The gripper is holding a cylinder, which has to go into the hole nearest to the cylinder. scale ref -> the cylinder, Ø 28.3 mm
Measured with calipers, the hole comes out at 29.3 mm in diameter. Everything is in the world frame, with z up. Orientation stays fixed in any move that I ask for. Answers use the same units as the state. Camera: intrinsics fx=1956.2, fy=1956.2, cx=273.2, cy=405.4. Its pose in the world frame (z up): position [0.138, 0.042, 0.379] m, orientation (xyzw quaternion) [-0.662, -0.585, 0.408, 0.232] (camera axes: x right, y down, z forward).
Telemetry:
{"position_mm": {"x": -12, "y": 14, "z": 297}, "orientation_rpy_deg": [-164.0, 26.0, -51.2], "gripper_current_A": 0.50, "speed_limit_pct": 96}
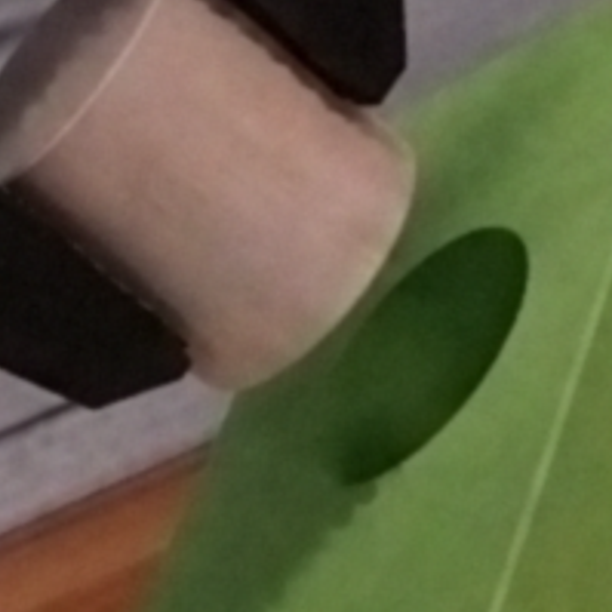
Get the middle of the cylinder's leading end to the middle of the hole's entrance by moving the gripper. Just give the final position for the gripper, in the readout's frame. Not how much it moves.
{"x": -14, "y": 21, "z": 284}
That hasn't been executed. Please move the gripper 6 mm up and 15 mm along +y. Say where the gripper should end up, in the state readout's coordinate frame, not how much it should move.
{"x": -12, "y": 29, "z": 303}
